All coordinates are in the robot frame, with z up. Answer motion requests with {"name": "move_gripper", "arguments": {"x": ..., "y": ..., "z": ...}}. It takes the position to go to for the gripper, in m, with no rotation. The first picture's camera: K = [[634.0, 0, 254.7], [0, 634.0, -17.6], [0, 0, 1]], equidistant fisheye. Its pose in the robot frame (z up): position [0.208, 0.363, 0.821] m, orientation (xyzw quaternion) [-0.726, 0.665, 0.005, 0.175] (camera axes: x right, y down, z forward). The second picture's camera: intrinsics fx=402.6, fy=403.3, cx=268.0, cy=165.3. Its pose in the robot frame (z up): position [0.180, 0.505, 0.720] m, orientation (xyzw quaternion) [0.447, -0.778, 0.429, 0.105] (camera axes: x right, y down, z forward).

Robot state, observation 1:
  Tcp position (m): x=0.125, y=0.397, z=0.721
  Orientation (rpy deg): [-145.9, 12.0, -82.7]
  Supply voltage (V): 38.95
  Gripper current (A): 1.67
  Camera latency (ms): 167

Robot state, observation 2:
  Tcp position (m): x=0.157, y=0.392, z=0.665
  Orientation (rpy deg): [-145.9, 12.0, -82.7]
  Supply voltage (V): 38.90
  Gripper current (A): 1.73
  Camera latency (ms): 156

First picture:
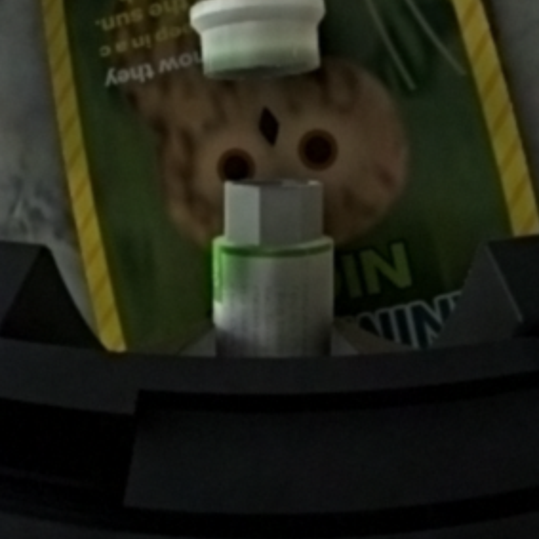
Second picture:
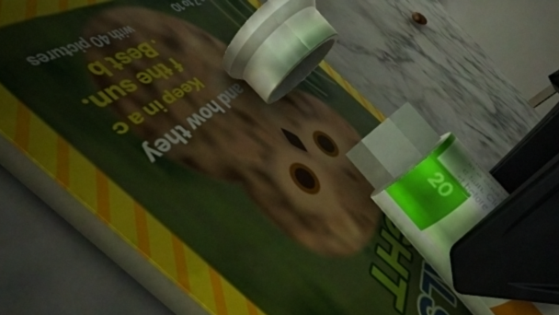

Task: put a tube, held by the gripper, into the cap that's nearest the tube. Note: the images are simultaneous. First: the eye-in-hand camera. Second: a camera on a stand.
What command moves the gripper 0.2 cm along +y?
{"name": "move_gripper", "arguments": {"x": 0.157, "y": 0.394, "z": 0.665}}

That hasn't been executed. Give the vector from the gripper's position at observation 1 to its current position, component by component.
x=0.032, y=-0.005, z=-0.056
